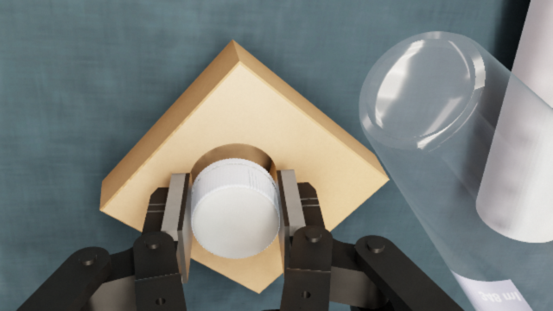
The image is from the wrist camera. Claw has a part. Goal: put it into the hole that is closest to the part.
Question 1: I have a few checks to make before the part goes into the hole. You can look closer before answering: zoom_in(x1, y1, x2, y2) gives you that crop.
zoom_in(170, 90, 340, 260)
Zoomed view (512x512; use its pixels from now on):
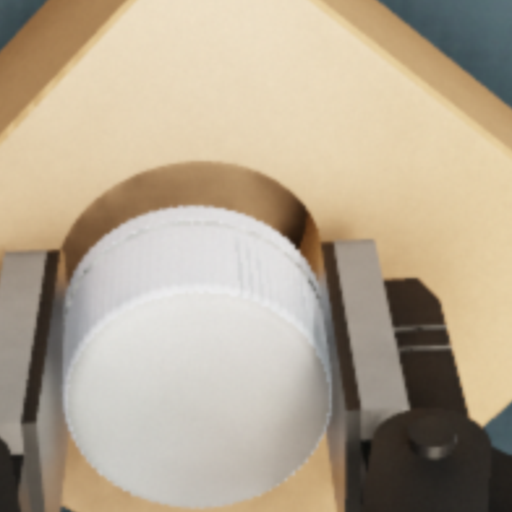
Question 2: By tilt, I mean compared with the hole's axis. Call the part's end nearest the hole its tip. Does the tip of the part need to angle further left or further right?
Further left
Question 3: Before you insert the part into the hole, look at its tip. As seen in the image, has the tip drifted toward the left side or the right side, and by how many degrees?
The right side, 6 degrees
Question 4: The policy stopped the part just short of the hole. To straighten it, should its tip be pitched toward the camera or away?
Its tip should be pitched toward the camera.
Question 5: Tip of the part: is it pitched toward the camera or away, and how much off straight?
Away, 8°
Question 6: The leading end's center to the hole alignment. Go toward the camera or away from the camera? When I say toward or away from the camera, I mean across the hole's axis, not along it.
toward
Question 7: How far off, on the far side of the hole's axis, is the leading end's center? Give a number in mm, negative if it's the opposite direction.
2.2
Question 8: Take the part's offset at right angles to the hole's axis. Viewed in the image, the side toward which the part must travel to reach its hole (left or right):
Right
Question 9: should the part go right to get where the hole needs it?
yes
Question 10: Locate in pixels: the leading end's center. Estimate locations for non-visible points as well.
[194, 318]
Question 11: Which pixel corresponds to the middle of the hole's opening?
[191, 273]
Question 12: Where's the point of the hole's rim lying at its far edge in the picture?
[212, 373]
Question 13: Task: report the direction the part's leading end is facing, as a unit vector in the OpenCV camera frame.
[-0.06, -0.47, 0.88]
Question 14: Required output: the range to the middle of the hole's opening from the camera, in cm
22.1 cm
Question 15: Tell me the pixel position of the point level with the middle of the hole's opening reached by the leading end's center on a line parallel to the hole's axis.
[187, 288]
